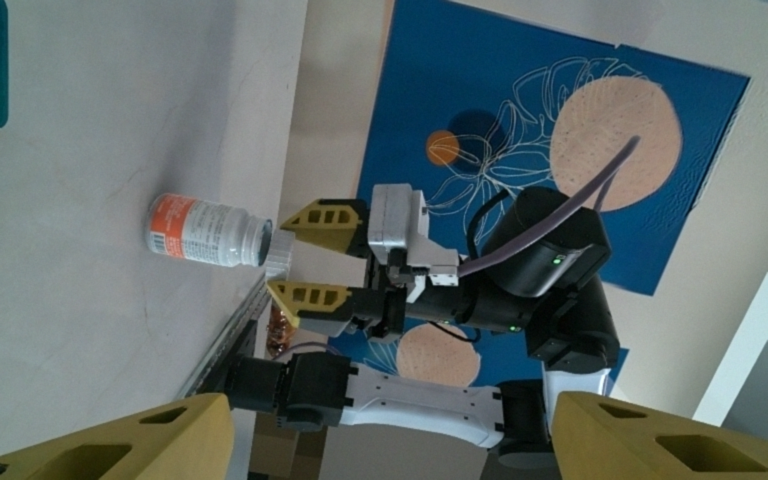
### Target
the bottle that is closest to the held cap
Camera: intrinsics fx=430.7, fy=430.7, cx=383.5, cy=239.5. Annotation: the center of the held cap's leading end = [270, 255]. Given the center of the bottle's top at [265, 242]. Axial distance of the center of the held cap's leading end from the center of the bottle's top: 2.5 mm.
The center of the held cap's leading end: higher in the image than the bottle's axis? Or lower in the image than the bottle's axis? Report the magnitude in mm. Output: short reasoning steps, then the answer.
Leading end at [270, 255], bottle at [265, 242]
Gap along the axis ≈ 2.5 mm
Pushed straight on, it lands at [267, 255]
Its miss has a component of 11.9 px down in the image
Scale that way ≈ 1.35 px/mm
Offset = 11.9 / 1.35 = 8.8 mm
Answer: 8.8 mm lower
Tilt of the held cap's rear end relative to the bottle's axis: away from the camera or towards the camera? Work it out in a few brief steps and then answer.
If it were straight, the held cap would be seen about 79° from end-on
It's seen about 85° from end-on
Its rear end leans 85 - 79 = 6° away from the camera, so its leading end points towards the camera
Answer: Away
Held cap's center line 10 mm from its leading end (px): [283, 258]
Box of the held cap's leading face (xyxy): [264, 228, 275, 283]
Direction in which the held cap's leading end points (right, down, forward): [-0.97, -0.17, -0.16]
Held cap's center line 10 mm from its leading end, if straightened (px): [283, 258]
